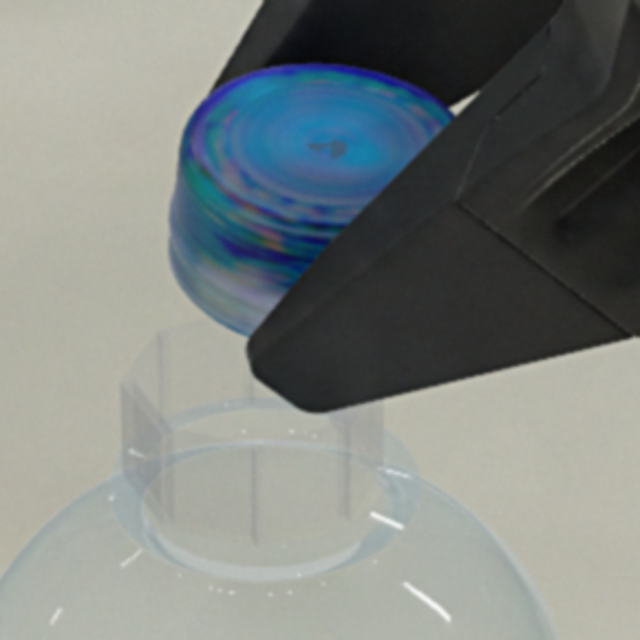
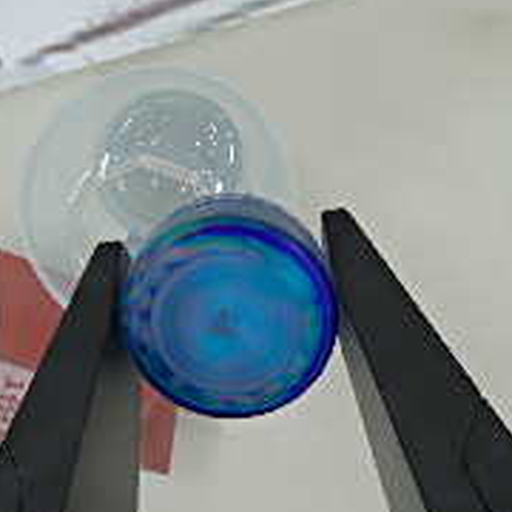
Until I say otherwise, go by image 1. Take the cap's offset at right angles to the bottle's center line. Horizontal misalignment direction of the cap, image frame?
right
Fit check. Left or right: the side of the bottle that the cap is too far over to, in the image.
Right
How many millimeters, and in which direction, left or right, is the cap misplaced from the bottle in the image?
7 mm, right
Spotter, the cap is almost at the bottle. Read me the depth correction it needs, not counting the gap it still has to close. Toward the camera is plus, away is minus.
+15 mm
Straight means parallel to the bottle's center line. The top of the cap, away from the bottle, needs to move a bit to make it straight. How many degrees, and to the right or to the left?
5° to the left
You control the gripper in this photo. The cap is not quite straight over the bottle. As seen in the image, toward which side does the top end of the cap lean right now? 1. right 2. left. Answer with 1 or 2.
1
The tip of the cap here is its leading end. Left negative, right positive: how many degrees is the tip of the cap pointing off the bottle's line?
-5°
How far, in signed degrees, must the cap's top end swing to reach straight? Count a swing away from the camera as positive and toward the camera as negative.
+5°
